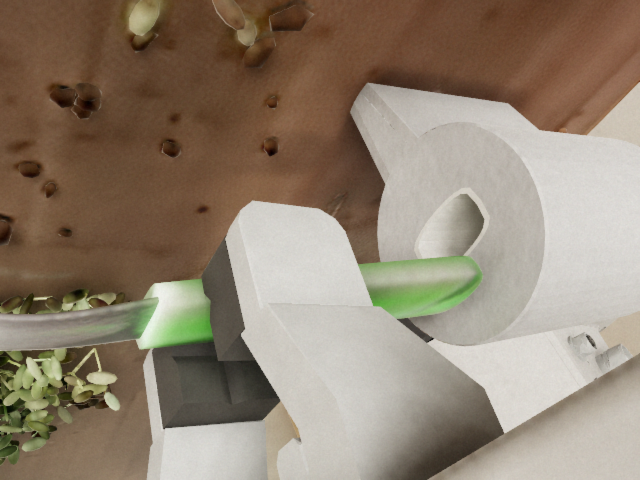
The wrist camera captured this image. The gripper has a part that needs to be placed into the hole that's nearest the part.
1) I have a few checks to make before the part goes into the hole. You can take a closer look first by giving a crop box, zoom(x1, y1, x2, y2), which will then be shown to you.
zoom(330, 150, 600, 420)
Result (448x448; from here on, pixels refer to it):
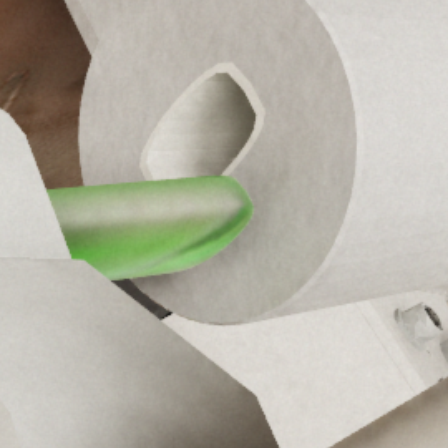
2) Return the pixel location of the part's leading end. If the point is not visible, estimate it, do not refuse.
(231, 220)
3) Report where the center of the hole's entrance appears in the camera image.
(198, 140)
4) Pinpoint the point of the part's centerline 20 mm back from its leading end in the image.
(118, 231)
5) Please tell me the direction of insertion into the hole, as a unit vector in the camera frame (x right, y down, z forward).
[0.81, -0.03, 0.59]
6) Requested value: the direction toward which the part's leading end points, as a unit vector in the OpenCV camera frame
[0.81, -0.02, 0.59]
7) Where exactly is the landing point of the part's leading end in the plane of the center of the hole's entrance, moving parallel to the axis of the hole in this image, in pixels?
(245, 219)
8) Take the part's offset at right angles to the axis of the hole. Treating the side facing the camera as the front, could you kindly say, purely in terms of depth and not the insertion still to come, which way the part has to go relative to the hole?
Toward the back
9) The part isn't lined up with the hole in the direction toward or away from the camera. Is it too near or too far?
Too near
